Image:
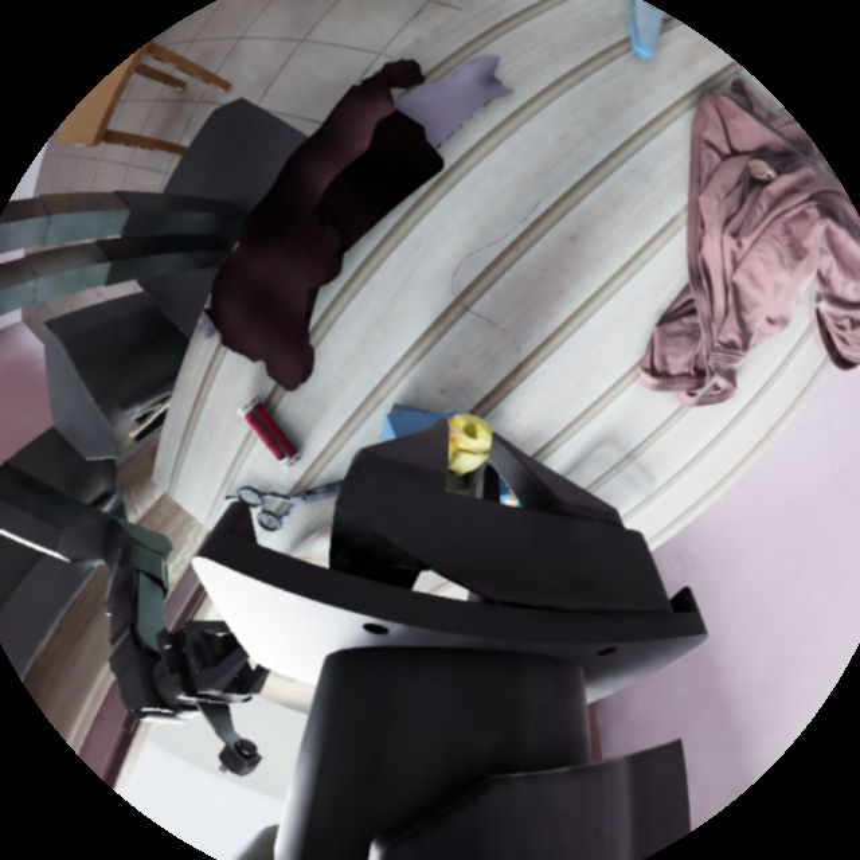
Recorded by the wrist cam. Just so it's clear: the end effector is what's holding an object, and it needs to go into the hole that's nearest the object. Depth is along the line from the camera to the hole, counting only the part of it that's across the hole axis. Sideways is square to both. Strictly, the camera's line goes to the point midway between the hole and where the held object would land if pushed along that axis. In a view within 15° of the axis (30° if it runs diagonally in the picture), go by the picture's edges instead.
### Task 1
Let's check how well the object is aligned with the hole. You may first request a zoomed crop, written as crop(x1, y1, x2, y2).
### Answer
crop(370, 400, 510, 540)
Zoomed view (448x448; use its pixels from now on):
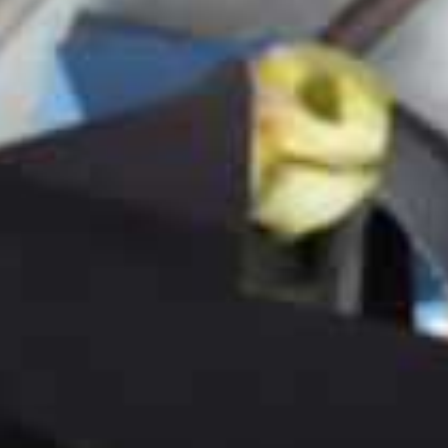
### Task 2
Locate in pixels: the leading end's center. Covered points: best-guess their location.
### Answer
[267, 204]
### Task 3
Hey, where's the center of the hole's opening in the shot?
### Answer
[257, 213]
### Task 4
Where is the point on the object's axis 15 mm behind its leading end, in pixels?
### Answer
[305, 138]
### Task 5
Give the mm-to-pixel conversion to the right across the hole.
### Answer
6.9
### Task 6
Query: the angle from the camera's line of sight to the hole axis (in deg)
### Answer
45
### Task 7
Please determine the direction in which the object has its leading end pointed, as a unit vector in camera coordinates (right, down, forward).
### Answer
[-0.29, 0.66, 0.70]
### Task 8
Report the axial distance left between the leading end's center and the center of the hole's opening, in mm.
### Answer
3
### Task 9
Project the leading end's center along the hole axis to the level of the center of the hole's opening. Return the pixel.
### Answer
[260, 216]
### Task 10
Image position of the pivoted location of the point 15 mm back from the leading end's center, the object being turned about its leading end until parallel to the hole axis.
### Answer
[306, 133]
